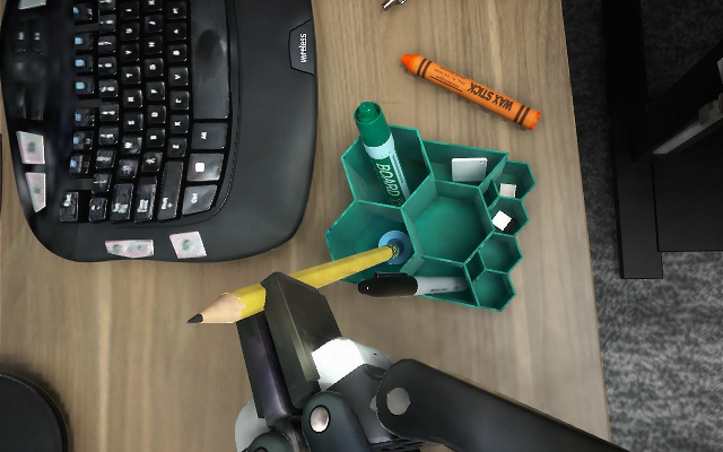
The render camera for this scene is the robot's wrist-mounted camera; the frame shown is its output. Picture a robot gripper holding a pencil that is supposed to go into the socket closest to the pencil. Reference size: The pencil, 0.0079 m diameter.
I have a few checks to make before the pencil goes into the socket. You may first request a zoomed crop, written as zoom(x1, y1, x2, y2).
zoom(340, 190, 460, 310)
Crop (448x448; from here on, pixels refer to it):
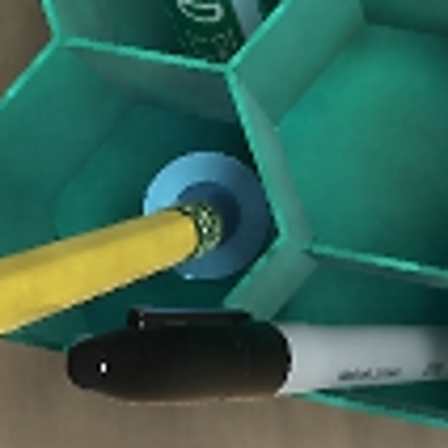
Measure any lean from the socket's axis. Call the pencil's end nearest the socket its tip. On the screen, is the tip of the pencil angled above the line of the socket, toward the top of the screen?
Yes
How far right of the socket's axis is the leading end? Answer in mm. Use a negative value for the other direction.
9.9
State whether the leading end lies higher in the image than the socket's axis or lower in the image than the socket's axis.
lower
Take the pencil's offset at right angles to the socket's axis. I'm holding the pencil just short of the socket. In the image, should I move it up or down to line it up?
up
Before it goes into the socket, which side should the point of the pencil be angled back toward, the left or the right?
It should be angled back toward the left.
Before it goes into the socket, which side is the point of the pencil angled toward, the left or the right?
It's angled toward the right.
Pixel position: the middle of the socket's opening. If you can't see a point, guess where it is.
x=206, y=215
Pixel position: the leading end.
x=197, y=227
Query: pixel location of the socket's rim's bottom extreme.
x=206, y=249
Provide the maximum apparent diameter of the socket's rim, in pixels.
69
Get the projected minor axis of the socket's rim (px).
68
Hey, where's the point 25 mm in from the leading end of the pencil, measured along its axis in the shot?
x=151, y=243
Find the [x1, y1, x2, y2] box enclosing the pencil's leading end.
[170, 199, 224, 254]
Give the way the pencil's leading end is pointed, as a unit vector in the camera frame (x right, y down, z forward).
[0.30, -0.04, 0.95]
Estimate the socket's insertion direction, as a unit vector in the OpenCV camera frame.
[0.18, 0.11, 0.98]
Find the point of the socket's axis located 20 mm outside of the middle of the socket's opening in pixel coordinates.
x=192, y=207
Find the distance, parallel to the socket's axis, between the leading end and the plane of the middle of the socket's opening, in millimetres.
Can't tell exactly from nearly end-on: probably 66 to 104 mm. A look from the side would help.
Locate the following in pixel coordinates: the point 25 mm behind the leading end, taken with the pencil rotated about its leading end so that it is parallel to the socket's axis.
x=173, y=214
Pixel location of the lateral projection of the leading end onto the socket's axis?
x=129, y=171
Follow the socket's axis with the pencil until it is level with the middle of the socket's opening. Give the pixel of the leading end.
x=258, y=257
